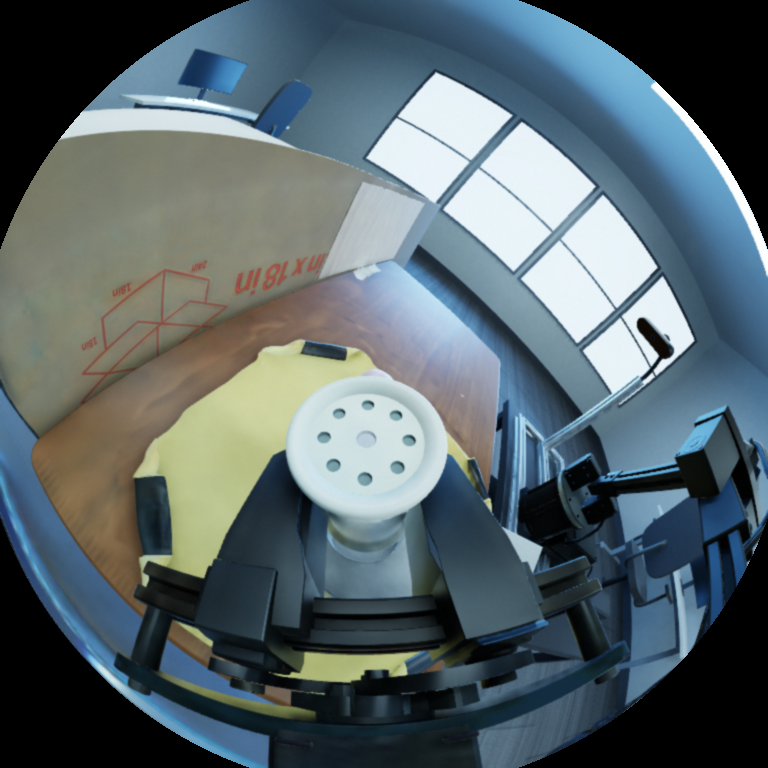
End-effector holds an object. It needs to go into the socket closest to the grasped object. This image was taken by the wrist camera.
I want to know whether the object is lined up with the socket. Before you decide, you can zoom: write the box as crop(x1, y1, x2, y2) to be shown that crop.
crop(260, 360, 480, 580)
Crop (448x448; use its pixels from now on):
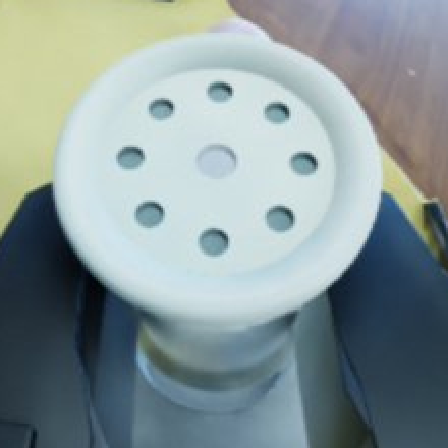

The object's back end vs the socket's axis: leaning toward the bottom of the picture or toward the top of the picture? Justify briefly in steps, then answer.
Leading end at (218, 304)
30 mm back along its center line: (217, 237)
If it were straight, that would be at (223, 246)
The difference has a component of 8.6 px toward the top of the picture
At about 7.88 px/mm, that's 8.6 / 7.88 = 1.1 mm
Its back end leans asin(1.1 / 30) = 2° that way, so its leading end points toward the bottom of the picture
Final answer: Up

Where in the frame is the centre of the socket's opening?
(215, 331)

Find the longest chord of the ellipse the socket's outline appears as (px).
167 px

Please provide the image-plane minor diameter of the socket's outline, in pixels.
157 px

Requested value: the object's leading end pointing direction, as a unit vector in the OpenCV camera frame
[-0.05, 0.66, 0.75]

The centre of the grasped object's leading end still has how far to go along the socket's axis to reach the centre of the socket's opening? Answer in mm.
Hard to tell from nearly end-on: about 16 to 29 mm. A look from the side would help.

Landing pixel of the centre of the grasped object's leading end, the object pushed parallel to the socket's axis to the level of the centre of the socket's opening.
(216, 329)

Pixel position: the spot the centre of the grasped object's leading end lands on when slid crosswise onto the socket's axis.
(216, 306)

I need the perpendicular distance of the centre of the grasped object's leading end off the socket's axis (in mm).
0.4 mm
